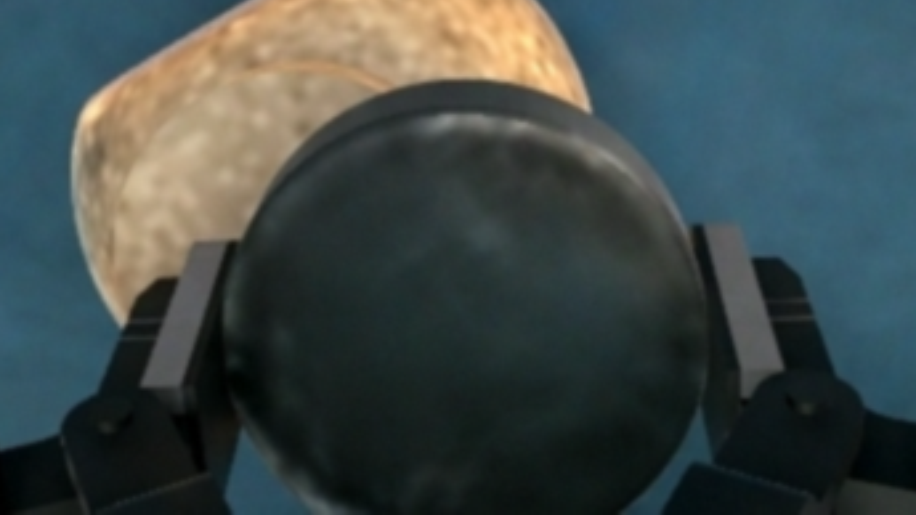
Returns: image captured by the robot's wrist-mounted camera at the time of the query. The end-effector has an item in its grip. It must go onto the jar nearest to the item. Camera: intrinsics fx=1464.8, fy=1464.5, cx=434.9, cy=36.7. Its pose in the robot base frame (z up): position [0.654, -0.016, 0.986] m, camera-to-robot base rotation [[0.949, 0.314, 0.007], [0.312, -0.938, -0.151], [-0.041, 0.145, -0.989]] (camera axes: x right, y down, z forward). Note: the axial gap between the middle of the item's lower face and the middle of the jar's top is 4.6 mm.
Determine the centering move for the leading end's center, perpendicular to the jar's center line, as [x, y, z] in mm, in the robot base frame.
[-24.8, -3.2, 0.0]
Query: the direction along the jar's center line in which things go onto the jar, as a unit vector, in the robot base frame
[0.00, 0.00, -1.00]
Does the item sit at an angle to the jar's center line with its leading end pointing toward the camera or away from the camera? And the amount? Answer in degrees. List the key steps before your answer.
If it were straight, the item would be seen about 19° from end-on
It's seen about 23° from end-on
Its rear end leans 23 - 19 = 4° away from the camera, so its leading end points toward the camera
Answer: Toward, 4°
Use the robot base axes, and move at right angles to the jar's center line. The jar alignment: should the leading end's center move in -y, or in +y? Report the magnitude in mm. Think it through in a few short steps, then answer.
Move right ≈ -25.0 mm, along [1.00, 0.07, 0.00]
Move away from the camera ≈ 1.3 mm, along [0.07, -1.00, 0.00]
y: -25.0 × 0.07 + 1.3 × -1.0 = -3.1 mm
Answer: -y, 3.1 mm
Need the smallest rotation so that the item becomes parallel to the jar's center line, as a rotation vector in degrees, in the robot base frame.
[-4, -1, 0]
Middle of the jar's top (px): [297, 255]
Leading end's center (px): [466, 298]
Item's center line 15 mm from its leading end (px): [463, 343]
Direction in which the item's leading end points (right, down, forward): [0.05, -0.22, 0.97]
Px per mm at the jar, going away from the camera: 6.6
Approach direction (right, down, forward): [0.04, -0.15, 0.99]
